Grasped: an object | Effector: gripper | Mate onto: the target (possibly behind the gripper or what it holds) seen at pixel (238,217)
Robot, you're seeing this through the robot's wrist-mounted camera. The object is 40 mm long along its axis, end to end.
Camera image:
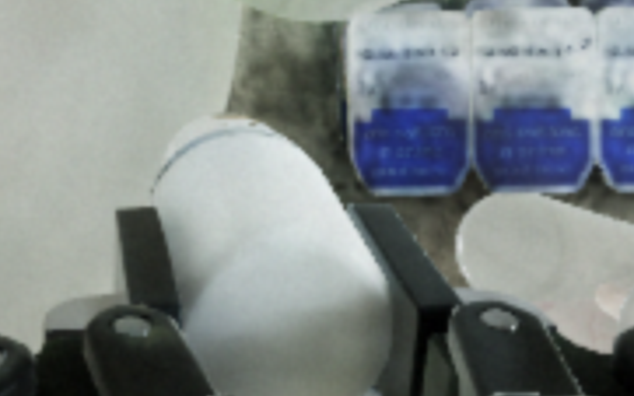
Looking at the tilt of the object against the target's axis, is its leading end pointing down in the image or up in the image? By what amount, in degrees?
up, 16.9°

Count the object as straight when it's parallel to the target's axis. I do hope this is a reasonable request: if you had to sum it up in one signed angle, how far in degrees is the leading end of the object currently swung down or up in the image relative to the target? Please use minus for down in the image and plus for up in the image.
+16.9°

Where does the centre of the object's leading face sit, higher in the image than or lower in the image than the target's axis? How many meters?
0.000 m

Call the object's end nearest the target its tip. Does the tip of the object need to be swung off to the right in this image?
Yes.

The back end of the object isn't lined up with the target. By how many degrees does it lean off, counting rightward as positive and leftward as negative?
+6.7°

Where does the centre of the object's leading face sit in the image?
(239, 221)

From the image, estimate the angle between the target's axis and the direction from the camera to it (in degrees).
8.3°

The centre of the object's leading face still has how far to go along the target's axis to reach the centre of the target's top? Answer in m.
Unclear when looking along the axis: roughly 0.000 to 0.016 m. A look from the side would help.

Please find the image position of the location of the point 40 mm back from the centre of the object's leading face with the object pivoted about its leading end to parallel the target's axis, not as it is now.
(250, 261)

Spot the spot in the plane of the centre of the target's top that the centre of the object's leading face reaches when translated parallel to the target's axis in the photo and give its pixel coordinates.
(237, 217)
